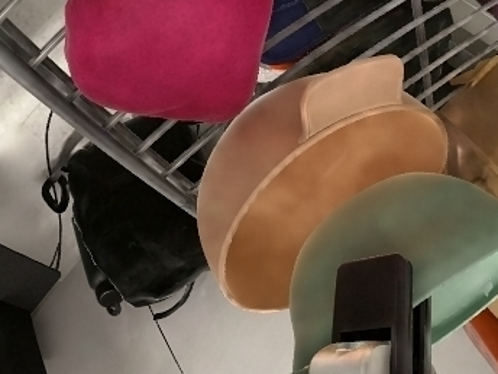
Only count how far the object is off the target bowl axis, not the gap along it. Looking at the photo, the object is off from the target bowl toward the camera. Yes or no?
No
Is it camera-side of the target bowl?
No.
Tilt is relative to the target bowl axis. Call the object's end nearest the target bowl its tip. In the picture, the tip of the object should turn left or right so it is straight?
left
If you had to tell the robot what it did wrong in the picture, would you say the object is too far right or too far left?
I'd say it's too far right.
